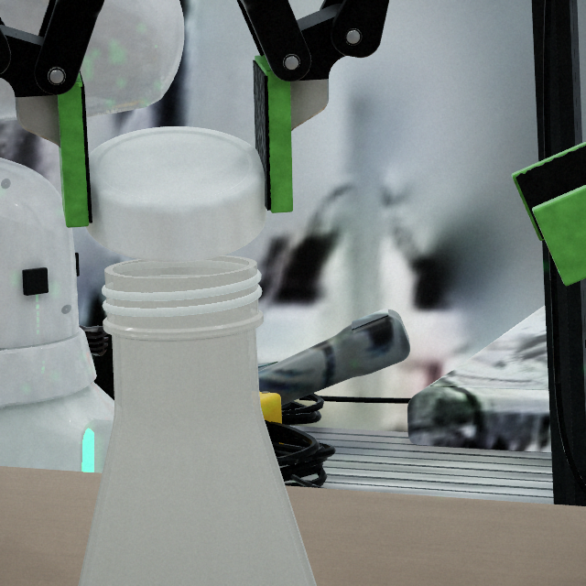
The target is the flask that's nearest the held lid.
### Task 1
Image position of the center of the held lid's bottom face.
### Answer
(175, 219)

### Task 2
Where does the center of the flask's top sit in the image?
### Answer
(179, 266)

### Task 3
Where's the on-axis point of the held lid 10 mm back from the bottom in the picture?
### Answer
(174, 189)

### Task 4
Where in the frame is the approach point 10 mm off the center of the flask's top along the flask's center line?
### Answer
(178, 232)

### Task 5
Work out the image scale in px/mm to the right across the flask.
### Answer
3.4

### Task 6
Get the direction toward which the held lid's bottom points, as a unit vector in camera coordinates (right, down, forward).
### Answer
[-0.01, 0.86, 0.51]

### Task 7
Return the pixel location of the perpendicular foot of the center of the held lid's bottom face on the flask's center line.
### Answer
(177, 221)

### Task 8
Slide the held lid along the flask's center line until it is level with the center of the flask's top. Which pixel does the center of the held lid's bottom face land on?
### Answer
(177, 263)

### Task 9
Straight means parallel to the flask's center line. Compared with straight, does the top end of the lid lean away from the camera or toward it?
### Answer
toward

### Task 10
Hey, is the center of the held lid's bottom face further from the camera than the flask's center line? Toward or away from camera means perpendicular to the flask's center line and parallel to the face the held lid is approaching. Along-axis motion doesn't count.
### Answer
yes

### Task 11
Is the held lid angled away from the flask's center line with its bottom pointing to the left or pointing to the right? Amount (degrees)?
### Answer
1° left

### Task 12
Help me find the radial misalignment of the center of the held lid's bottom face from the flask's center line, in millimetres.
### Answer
5.3
